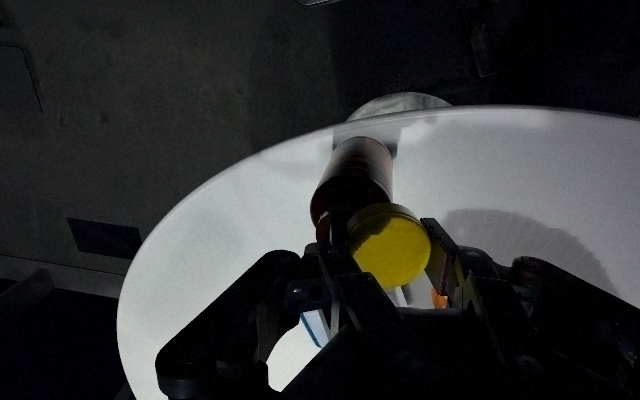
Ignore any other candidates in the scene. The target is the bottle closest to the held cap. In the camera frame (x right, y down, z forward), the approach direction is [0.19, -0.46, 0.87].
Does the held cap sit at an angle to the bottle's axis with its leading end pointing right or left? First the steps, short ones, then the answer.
Leading end at (382, 238)
10 mm back along its center line: (386, 249)
If it were straight, that would be at (382, 250)
The difference has a component of 4.0 px right
At about 2.17 px/mm, that's 4.0 / 2.17 = 1.8 mm
Its back end leans asin(1.8 / 10) = 10° that way, so its leading end points left
Final answer: left
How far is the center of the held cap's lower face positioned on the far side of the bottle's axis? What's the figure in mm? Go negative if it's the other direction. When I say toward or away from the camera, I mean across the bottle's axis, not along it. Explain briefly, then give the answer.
Leading end at (382, 238), bottle at (345, 237)
Gap along the axis ≈ 5.3 mm
Pushed straight on, it lands at (382, 232)
Its miss has a component of 9.8 px toward the camera
Scale that way ≈ 1.59 px/mm
Offset = 9.8 / 1.59 = 6.2 mm
Final answer: -6.2
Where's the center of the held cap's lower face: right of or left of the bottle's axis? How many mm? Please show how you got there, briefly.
Leading end at (382, 238), bottle at (345, 237)
Gap along the axis ≈ 5.3 mm
Pushed straight on, it lands at (382, 232)
Its miss has a component of 36.4 px right
Scale that way ≈ 1.94 px/mm
Offset = 36.4 / 1.94 = 18.8 mm
Final answer: 18.8 mm right
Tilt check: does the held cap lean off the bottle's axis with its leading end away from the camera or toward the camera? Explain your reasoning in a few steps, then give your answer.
Leading end at (382, 238)
10 mm back along its center line: (386, 249)
If it were straight, that would be at (382, 250)
The difference has a component of 1.2 px toward the camera
At about 1.73 px/mm, that's 1.2 / 1.73 = 0.7 mm
Its back end leans asin(0.7 / 10) = 4° that way, so its leading end points away from the camera
Final answer: away
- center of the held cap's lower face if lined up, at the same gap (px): (344, 243)
